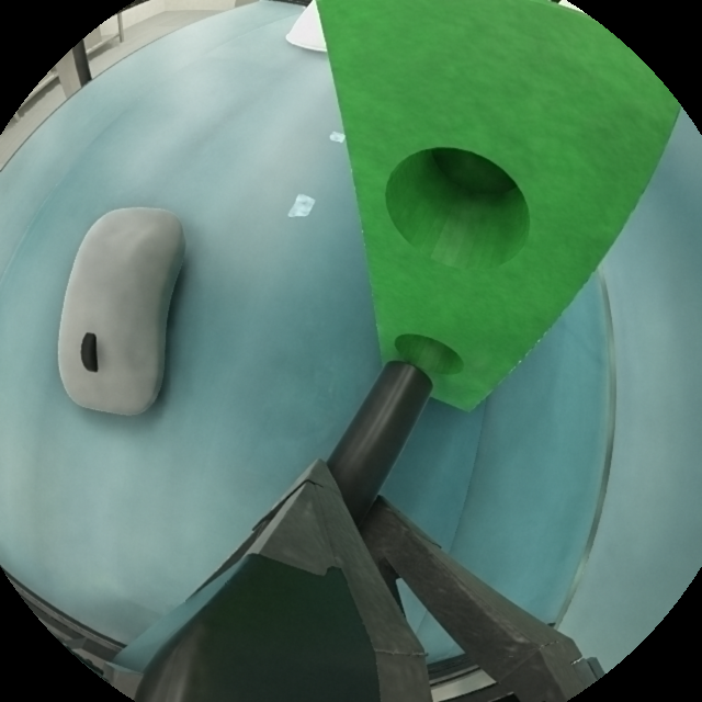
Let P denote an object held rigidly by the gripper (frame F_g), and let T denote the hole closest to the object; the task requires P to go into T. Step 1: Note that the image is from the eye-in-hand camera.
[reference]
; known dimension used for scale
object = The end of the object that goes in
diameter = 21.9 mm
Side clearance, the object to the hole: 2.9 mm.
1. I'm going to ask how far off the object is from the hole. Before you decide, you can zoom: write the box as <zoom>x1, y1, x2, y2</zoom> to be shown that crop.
<zoom>250, 270, 520, 540</zoom>
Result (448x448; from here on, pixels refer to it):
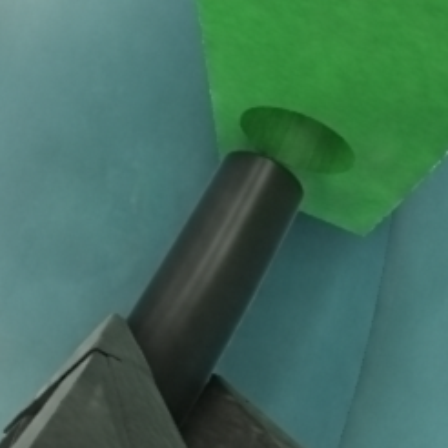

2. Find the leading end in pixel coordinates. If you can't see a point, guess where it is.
(263, 177)

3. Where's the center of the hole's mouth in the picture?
(296, 142)

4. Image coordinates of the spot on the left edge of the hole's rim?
(239, 118)

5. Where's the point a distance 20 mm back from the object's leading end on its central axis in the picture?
(226, 247)

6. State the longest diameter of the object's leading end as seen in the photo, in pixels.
89 px

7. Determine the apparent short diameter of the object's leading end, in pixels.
40 px

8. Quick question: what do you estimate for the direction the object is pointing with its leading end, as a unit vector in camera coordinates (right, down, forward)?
[0.50, -0.76, 0.42]

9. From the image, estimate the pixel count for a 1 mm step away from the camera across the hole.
1.8

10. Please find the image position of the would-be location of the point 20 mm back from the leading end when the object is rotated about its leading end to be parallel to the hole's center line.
(229, 251)

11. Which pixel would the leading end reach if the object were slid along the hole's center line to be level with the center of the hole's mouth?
(273, 155)

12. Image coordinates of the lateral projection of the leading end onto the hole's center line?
(286, 166)

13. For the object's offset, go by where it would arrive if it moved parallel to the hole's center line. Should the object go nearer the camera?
Yes

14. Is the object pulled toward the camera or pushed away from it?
pushed

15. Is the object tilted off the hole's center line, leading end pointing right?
Yes

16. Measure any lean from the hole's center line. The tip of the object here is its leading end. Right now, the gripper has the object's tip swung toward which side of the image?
Right

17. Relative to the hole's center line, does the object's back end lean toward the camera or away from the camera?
Toward
